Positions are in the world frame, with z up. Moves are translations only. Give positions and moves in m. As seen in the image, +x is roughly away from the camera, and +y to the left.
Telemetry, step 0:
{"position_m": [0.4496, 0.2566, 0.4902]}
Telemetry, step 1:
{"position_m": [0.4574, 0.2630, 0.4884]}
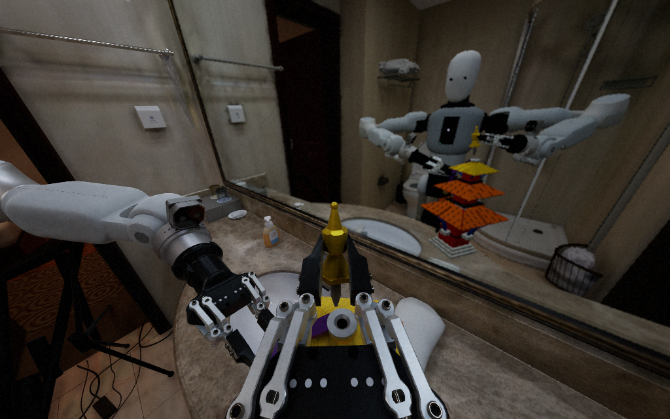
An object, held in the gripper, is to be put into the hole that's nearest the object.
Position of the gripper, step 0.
[0.4496, 0.2566, 0.4902]

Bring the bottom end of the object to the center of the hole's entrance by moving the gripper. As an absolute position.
[0.4511, 0.2577, 0.4729]

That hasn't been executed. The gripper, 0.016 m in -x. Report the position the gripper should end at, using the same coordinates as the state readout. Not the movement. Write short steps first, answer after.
Now at [0.4574, 0.2630, 0.4884]
Move by [-0.0160, 0.0000, 0.0000]
x: 0.4574 - 0.0160 = 0.4414
y: 0.2630 + 0.0000 = 0.2630
z: 0.4884 + 0.0000 = 0.4884
Answer: [0.4414, 0.2630, 0.4884]
